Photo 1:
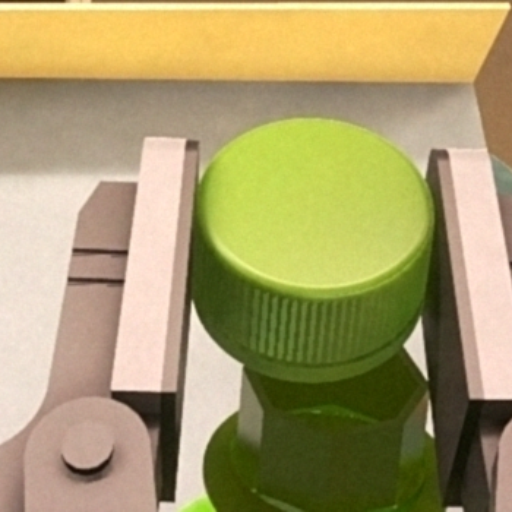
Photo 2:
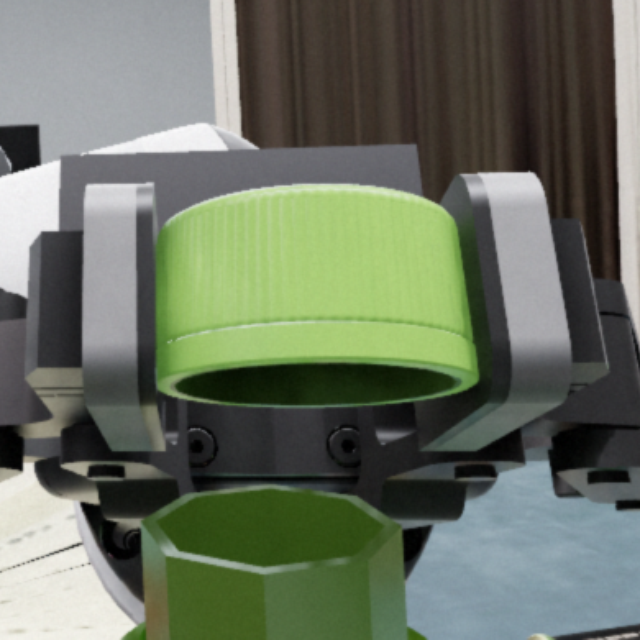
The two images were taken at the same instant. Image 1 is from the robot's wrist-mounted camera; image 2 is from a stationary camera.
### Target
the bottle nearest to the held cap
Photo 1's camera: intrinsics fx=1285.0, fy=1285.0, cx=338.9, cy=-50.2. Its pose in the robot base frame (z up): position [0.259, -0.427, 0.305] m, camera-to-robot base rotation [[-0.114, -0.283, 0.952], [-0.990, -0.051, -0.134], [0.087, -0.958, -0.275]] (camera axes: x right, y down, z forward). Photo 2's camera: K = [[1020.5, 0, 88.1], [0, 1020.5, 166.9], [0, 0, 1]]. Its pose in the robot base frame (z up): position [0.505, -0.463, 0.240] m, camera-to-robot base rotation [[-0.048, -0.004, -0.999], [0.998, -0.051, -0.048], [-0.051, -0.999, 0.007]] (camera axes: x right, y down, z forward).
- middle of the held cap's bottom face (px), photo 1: (308, 282)
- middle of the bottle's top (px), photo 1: (336, 376)
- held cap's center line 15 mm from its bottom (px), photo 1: (315, 203)
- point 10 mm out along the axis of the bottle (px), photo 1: (343, 309)
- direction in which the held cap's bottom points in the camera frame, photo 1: [-0.08, 0.80, 0.60]
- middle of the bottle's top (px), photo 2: (267, 523)
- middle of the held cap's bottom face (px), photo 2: (311, 386)
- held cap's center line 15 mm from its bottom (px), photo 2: (302, 236)
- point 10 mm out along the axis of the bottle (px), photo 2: (262, 420)
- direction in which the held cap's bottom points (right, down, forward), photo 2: [-0.01, 0.94, -0.35]
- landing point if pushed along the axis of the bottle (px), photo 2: (319, 525)
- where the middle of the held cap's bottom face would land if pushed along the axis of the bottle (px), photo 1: (300, 371)

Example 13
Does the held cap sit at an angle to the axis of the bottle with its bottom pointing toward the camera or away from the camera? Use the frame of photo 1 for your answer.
away

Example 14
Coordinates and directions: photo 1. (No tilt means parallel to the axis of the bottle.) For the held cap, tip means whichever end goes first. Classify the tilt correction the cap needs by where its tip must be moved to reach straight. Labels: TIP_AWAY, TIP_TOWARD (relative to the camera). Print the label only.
TIP_TOWARD
